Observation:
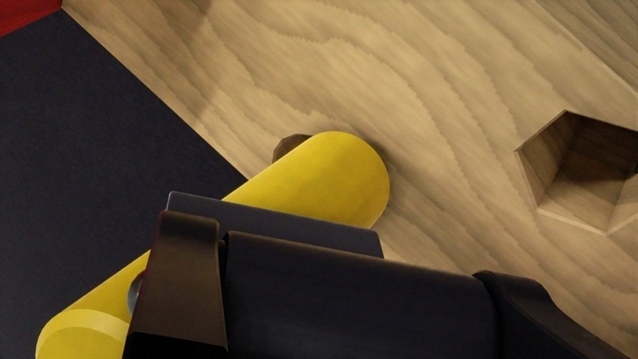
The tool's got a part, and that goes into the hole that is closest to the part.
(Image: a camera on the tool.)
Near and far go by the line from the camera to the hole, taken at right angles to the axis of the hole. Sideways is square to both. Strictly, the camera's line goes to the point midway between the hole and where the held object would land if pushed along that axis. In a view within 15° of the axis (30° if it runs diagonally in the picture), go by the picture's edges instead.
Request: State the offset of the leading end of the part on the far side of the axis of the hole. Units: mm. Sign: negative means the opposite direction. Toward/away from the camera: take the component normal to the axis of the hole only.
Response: -8

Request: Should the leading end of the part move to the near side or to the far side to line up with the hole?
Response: Far side

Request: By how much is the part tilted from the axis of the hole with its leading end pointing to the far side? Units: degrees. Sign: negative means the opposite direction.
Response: 17

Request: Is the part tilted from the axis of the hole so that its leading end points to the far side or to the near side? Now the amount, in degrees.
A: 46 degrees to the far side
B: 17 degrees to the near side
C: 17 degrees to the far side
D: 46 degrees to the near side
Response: C

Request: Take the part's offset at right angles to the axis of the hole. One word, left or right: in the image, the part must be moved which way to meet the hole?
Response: left

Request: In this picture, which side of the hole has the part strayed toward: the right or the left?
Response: It has strayed toward the right.

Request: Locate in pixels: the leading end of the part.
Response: [341, 180]

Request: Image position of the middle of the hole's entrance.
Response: [316, 179]

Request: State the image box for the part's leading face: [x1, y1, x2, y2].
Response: [293, 129, 391, 228]

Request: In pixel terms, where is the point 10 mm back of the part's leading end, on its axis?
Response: [315, 204]

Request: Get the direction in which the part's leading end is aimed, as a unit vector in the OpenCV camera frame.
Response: [0.38, -0.33, 0.86]

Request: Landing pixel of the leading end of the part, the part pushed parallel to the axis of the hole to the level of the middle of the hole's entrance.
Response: [354, 165]

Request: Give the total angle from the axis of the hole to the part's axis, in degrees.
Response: 17
